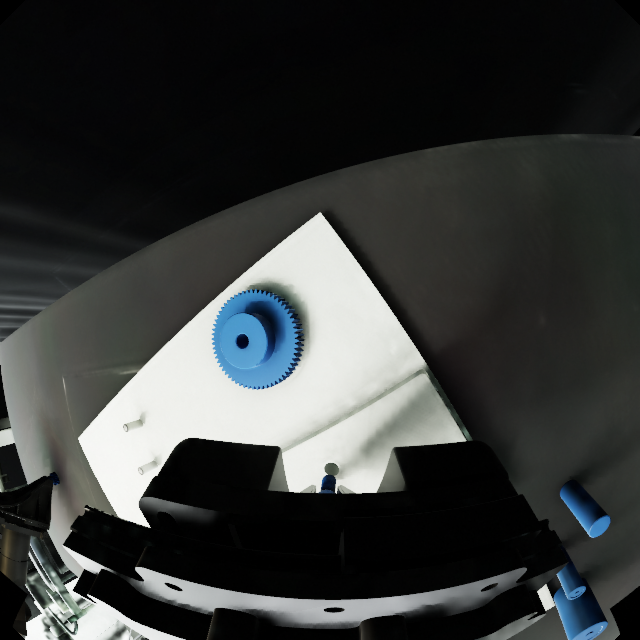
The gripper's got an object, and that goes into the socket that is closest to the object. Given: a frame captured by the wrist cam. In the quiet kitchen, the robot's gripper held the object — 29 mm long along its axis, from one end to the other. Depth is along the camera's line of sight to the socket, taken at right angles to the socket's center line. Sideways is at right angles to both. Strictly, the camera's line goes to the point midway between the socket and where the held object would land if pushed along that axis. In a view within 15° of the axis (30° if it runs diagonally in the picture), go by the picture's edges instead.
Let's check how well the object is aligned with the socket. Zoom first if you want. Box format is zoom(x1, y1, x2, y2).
zoom(270, 440, 370, 540)
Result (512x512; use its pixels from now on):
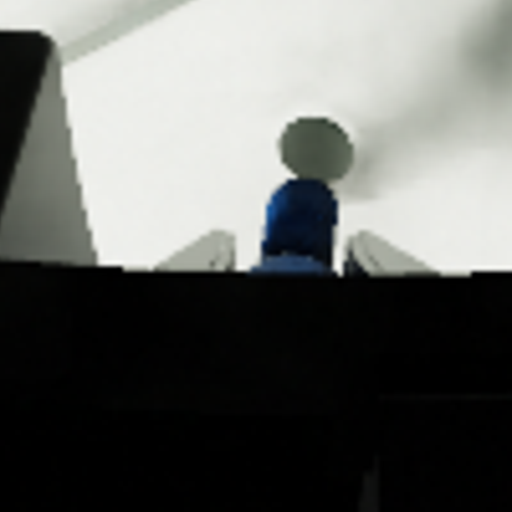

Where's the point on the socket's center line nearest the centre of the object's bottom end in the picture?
[307, 163]

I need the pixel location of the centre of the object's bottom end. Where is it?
[303, 204]

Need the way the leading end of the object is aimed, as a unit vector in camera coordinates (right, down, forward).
[0.08, -0.01, 1.00]

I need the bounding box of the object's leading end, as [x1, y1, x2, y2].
[267, 175, 338, 233]

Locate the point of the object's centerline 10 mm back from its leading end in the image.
[297, 250]

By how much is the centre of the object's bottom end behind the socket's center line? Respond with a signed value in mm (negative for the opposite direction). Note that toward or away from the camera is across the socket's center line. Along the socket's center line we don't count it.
+5.3

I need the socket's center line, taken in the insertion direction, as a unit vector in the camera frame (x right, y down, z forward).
[0.29, 0.01, 0.96]

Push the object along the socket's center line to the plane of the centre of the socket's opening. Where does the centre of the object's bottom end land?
[311, 190]

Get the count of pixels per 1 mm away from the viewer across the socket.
7.3

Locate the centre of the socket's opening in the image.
[315, 150]
